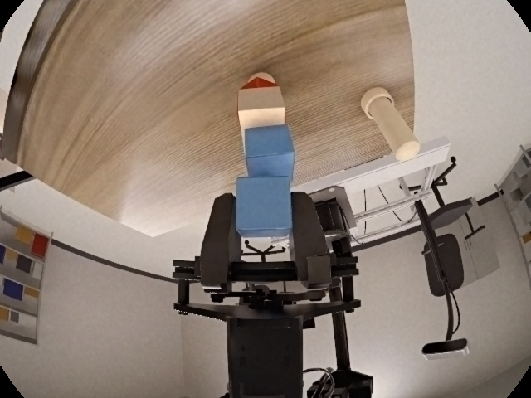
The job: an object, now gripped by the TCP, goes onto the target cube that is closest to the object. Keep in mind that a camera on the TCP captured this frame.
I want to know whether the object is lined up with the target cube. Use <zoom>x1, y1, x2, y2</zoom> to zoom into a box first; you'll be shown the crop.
<zoom>180, 150, 310, 280</zoom>
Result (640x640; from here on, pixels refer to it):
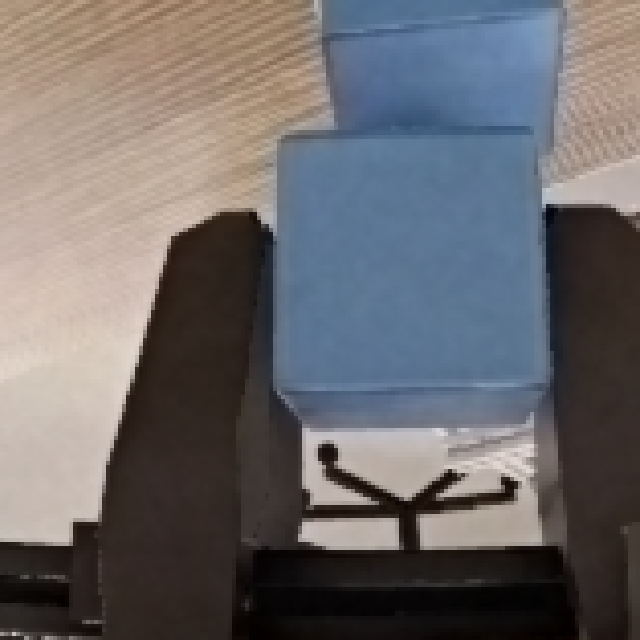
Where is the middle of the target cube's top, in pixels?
[446, 101]
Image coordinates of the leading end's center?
[408, 175]
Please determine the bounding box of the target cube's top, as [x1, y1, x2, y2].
[315, 11, 568, 178]
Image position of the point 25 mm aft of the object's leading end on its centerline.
[412, 378]
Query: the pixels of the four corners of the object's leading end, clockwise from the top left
[272, 128], [539, 121], [517, 213], [304, 218]
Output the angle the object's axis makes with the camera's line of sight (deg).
69°
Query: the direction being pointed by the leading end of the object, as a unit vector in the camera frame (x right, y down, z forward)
[-0.02, -0.95, 0.30]
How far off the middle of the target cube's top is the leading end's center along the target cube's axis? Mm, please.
11 mm
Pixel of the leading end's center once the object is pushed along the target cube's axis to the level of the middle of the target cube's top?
[402, 103]
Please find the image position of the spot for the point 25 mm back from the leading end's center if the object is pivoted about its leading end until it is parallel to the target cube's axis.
[425, 362]
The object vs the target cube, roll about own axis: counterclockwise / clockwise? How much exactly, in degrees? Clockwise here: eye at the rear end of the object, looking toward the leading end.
clockwise, 2°
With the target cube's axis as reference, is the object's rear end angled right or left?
left
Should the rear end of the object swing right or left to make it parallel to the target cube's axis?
right
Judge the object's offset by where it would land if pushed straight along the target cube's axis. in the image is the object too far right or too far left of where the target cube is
too far left
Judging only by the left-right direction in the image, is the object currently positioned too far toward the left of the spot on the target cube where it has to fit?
Yes
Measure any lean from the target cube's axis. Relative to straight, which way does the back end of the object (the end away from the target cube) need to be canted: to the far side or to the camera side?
Camera side
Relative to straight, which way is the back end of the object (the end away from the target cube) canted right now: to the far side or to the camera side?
Far side
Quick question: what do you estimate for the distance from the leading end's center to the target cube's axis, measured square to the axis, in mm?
6 mm
